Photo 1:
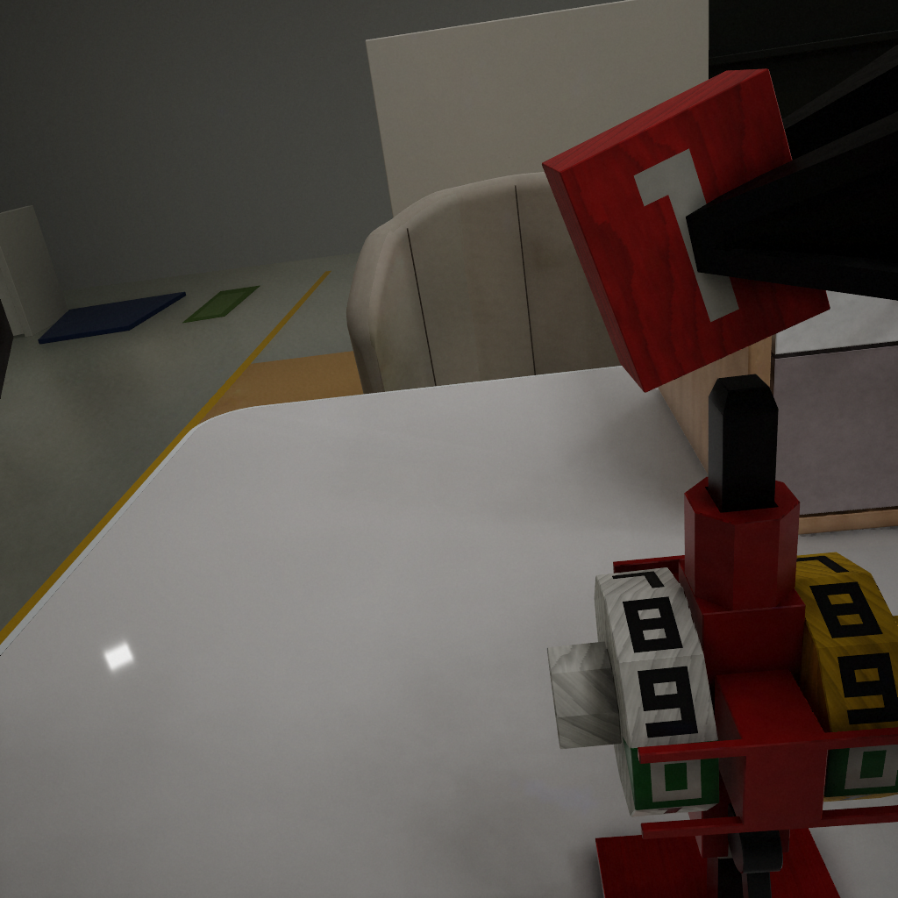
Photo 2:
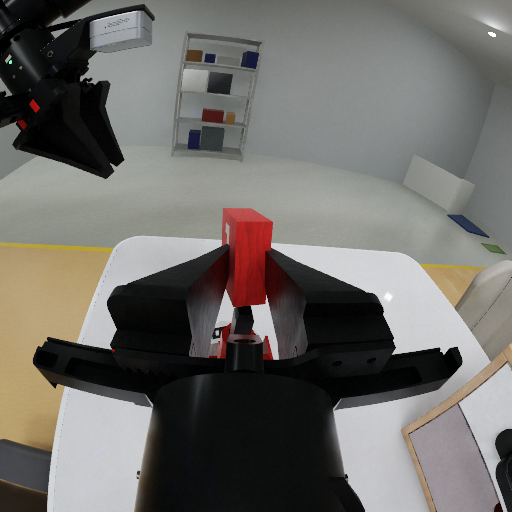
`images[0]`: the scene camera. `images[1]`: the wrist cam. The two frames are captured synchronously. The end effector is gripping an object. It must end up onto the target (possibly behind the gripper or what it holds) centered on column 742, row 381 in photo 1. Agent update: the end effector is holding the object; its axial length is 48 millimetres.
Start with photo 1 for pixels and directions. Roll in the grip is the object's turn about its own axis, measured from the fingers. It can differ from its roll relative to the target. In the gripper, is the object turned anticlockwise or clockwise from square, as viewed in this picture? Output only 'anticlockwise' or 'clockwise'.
anticlockwise
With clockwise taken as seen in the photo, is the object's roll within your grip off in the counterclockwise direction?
Yes
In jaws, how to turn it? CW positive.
+15.4°
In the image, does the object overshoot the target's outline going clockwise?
No.
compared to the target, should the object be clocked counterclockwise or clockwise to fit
clockwise
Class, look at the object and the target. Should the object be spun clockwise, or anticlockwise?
clockwise
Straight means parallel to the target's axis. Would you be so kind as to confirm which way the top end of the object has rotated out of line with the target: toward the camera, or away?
Toward
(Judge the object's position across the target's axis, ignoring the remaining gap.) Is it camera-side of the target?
Yes.
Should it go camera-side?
No.
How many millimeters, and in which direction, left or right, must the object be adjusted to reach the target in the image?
4.9 mm, right
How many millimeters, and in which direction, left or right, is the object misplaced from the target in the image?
4.9 mm, left
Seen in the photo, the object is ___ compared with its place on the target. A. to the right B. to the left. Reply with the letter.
B
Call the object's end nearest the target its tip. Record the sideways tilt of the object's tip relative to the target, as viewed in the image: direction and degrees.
Right, 15.9°
